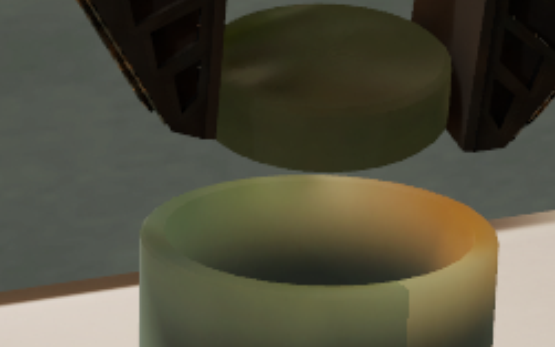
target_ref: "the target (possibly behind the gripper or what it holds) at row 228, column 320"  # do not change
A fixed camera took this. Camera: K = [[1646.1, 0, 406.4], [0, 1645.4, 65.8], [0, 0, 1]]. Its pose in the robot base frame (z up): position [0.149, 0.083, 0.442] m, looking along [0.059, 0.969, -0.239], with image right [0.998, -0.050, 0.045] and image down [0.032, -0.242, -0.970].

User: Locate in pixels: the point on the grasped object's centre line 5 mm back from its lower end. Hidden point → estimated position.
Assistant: [325, 69]
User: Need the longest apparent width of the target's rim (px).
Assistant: 309 px
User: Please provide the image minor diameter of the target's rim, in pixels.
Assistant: 105 px
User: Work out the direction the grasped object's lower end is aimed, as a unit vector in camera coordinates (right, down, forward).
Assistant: [-0.05, 0.90, 0.44]
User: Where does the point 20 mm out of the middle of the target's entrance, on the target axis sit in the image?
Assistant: [326, 45]
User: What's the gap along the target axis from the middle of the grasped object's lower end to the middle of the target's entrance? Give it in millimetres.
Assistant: 12.8 mm
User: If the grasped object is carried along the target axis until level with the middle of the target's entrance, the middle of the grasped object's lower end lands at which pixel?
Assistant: [320, 227]
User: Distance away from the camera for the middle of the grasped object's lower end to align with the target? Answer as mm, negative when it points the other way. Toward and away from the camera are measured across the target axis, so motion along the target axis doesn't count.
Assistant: -0.2
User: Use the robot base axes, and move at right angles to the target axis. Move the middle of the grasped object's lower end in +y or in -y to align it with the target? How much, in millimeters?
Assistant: -y, 0.2 mm
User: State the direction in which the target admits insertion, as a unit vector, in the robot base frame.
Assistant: [0.00, 0.00, -1.00]
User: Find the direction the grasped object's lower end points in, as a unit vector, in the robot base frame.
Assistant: [0.01, 0.21, -0.98]
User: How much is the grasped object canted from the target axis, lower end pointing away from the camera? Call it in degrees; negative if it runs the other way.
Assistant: +12
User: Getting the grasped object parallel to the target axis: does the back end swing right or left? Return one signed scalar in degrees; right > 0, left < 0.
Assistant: 0
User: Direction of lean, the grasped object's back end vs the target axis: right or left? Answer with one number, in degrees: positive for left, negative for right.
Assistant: 0
